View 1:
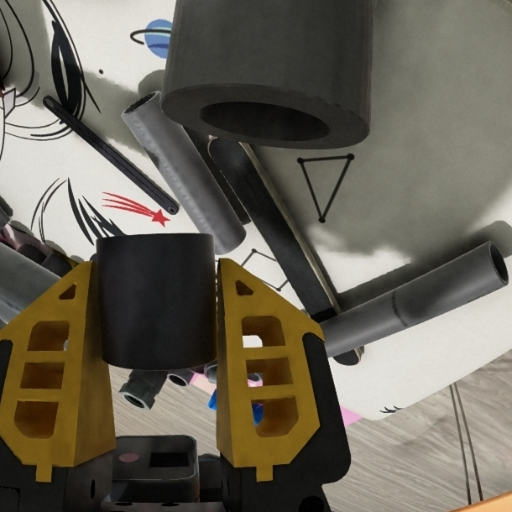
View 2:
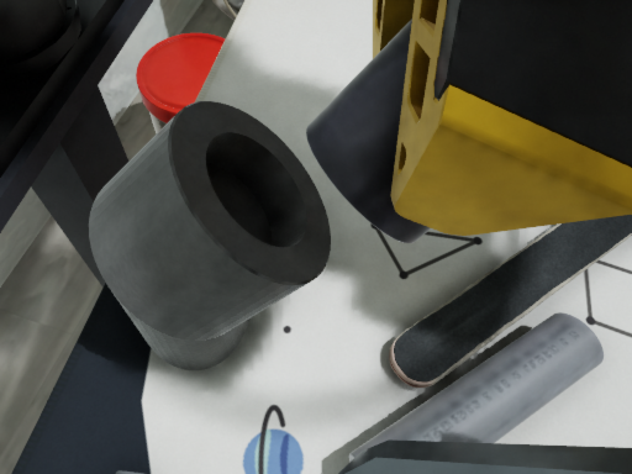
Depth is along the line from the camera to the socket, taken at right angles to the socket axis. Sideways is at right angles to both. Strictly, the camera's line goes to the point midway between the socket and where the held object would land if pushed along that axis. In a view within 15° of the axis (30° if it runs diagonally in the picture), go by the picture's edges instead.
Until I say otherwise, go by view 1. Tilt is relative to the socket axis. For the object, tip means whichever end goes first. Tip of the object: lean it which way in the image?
Right
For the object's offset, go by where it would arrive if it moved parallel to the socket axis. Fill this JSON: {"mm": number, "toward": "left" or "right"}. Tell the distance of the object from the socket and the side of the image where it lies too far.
{"mm": 26.6, "toward": "left"}
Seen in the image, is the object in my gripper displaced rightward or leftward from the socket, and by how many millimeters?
Leftward, 26.6 mm
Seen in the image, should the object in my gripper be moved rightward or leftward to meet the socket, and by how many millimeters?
Rightward, 26.6 mm
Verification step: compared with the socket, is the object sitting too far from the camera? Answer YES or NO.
YES
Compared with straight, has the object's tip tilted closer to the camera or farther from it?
Farther from the camera.
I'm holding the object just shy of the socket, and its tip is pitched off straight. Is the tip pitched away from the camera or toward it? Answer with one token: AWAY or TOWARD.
AWAY
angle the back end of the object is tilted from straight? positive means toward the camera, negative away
+3°
